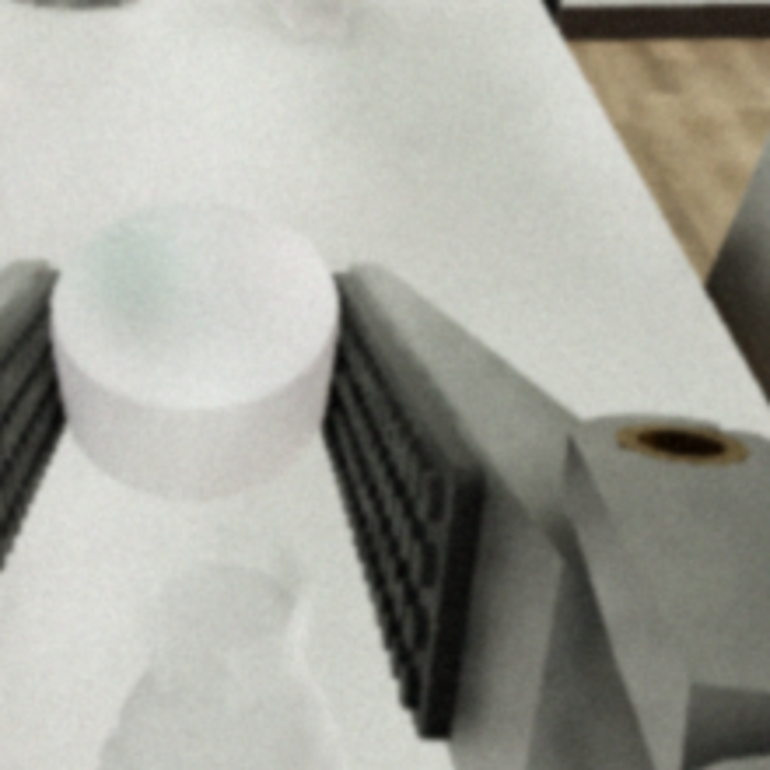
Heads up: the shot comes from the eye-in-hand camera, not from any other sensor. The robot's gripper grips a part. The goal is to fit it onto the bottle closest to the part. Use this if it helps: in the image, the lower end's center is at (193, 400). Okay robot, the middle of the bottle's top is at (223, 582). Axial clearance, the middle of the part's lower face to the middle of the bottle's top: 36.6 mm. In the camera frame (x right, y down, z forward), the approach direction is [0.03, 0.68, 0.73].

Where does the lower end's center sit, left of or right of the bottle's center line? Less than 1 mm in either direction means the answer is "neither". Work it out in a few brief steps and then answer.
Lower end at (193, 400), bottle at (223, 582)
Gap along the axis ≈ 36.6 mm
Pushed straight on, it lands at (193, 581)
Its miss has a component of 29.7 px left
Scale that way ≈ 6.47 px/mm
Offset = 29.7 / 6.47 = 4.6 mm
=> Left

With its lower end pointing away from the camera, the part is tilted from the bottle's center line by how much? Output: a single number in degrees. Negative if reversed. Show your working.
Lower end at (193, 400)
10 mm back along its center line: (193, 348)
If it were straight, that would be at (193, 337)
The difference has a component of 9.4 px toward the camera
At about 5.07 px/mm, that's 9.4 / 5.07 = 1.9 mm
Its rear end leans asin(1.9 / 10) = 11° that way, so its lower end points away from the camera
=> +11

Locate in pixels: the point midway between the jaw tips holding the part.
(195, 348)

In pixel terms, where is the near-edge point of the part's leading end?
(190, 507)

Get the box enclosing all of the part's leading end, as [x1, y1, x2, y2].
[67, 307, 322, 507]

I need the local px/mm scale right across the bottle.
6.5

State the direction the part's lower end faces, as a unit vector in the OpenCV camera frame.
[0.03, 0.54, 0.84]

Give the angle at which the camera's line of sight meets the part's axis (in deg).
39°

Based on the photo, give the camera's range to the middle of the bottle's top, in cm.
15.7 cm

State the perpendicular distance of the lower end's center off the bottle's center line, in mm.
4.6 mm
